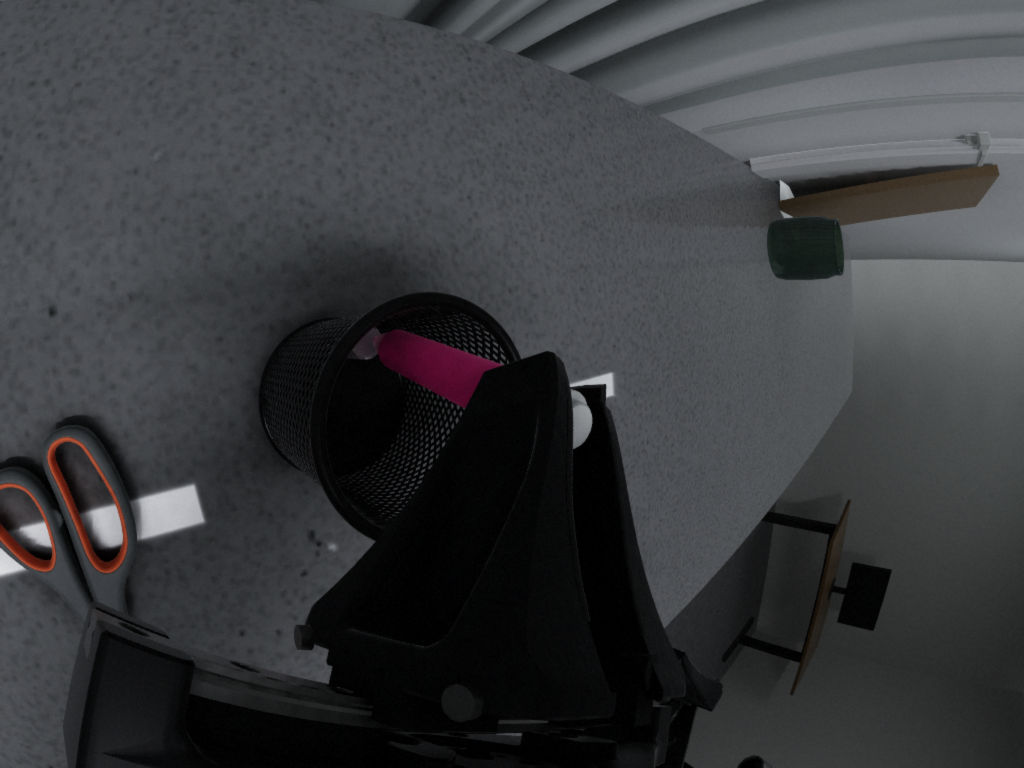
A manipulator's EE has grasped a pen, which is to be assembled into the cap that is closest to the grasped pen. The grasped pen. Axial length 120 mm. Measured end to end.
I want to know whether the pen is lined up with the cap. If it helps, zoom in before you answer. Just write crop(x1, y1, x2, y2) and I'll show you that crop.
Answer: crop(310, 310, 410, 410)
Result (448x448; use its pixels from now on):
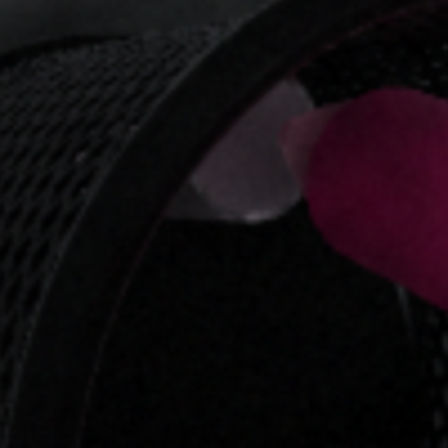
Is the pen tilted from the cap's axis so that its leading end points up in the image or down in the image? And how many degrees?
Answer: 10 degrees up
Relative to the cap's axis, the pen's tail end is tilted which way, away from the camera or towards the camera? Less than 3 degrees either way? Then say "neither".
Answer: towards
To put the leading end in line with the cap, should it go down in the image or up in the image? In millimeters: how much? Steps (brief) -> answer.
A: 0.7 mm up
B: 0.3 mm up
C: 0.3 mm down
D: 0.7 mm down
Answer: Leading end at (292, 134), cap at (253, 142)
Gap along the axis ≈ 13.0 mm
Pushed straight in, it lands at (236, 135)
Its miss has a component of 6.9 px up in the image
Scale that way ≈ 9.94 px/mm
Offset = 6.9 / 9.94 = 0.7 mm
So: D
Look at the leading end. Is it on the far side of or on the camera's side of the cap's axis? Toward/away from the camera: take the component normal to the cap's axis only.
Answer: camera's side
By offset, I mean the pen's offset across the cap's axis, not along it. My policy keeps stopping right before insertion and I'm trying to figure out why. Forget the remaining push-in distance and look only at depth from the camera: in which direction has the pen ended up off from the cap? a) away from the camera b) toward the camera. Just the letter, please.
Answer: b
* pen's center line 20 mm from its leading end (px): (375, 171)
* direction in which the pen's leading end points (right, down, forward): [-0.61, -0.24, 0.76]
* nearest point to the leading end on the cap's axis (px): (309, 141)
